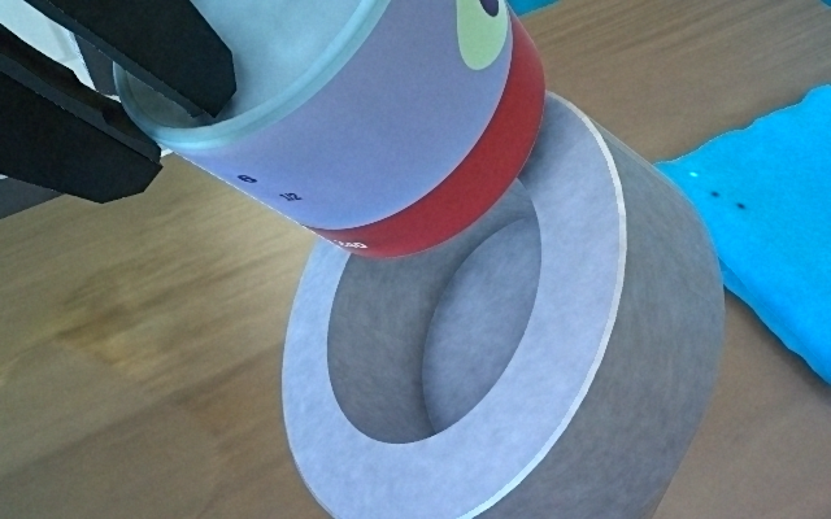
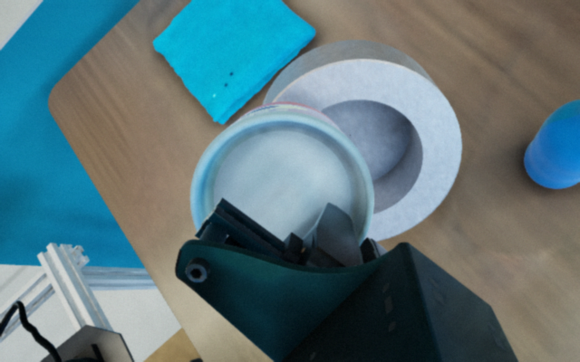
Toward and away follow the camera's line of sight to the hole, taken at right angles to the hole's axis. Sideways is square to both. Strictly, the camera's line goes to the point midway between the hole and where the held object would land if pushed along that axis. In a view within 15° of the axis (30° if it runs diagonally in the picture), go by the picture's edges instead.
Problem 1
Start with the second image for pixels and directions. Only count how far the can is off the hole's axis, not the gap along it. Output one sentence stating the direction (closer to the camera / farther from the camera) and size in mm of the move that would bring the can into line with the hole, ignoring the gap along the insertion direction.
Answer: Move it 6 mm farther from the camera.
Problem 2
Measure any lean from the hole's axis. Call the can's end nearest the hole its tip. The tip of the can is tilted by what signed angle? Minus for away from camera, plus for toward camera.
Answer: -15°
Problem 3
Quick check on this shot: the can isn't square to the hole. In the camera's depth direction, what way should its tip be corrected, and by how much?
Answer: Toward the camera, 15°
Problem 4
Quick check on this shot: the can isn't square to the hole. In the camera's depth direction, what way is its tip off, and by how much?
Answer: Away from the camera, 15°
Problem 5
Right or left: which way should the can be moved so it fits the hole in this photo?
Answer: right
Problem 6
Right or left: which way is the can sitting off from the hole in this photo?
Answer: left
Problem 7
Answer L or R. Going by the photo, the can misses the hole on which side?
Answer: L
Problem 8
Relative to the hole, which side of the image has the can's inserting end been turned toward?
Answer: Left
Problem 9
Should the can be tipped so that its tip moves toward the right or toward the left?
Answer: Its tip should move toward the right.
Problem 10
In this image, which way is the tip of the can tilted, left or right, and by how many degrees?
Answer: Left, 3 degrees
